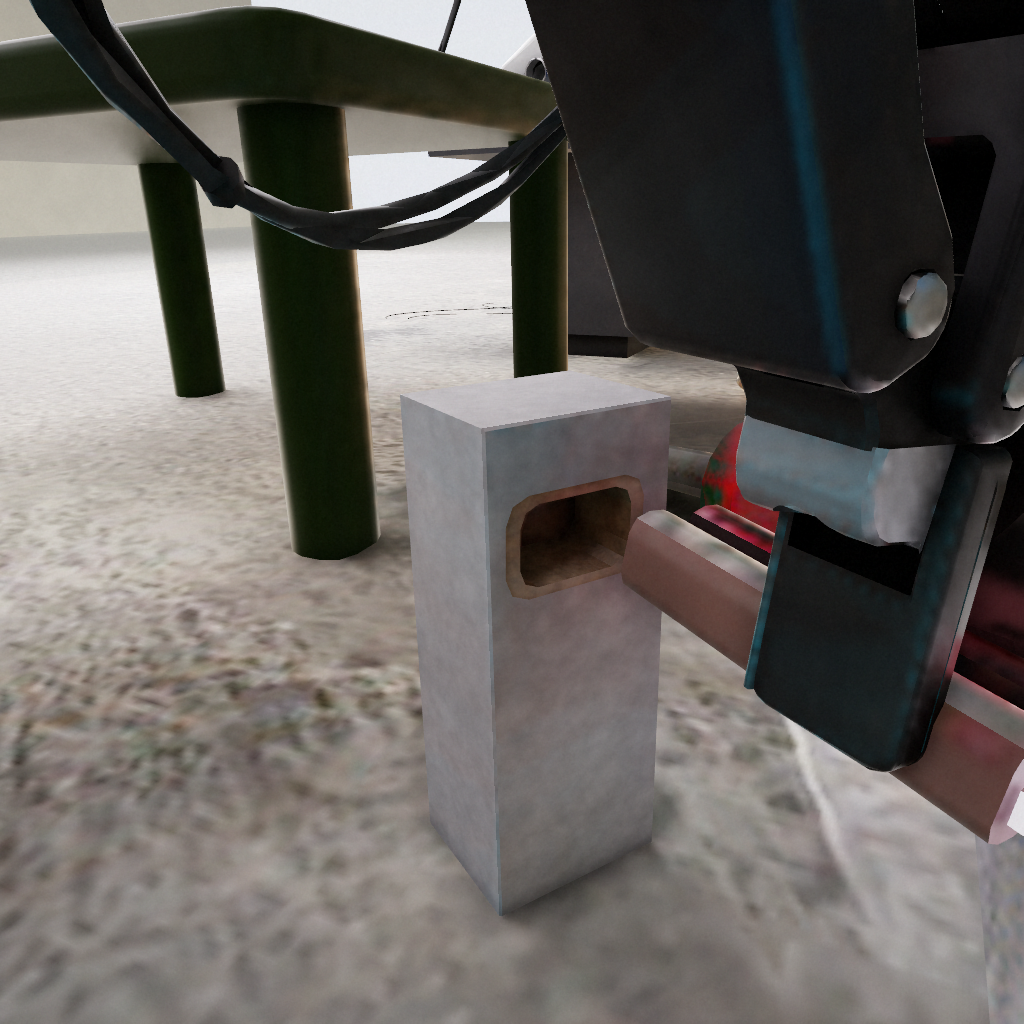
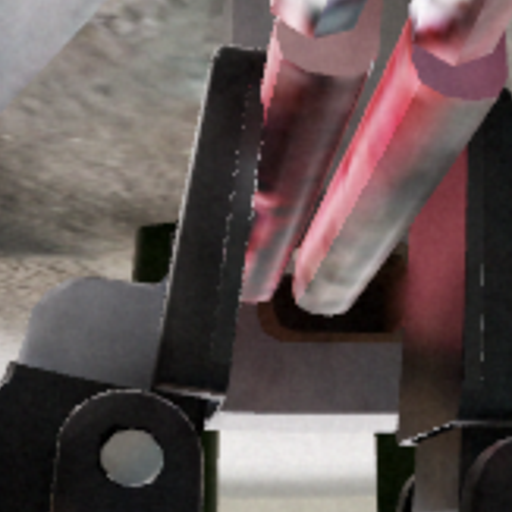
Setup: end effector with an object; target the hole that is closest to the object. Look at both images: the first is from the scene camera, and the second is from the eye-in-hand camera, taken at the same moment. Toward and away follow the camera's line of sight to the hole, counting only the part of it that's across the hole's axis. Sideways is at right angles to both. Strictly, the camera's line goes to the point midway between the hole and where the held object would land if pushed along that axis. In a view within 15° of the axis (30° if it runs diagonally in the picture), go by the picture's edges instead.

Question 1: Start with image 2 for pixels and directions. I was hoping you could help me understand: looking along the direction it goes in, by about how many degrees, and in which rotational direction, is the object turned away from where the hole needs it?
6.9° clockwise
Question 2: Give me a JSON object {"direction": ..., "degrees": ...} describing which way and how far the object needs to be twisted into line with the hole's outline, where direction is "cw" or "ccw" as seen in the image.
{"direction": "ccw", "degrees": 6.9}
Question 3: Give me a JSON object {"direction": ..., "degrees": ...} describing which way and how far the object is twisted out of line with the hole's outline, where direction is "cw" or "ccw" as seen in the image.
{"direction": "cw", "degrees": 6.9}
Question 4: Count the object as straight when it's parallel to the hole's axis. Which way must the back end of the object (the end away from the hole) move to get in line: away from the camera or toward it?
Toward it
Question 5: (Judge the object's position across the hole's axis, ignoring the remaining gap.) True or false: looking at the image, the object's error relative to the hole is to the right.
False
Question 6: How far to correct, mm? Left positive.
-9.4 mm
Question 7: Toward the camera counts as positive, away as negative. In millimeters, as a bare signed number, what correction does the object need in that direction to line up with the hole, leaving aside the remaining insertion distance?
-6.4
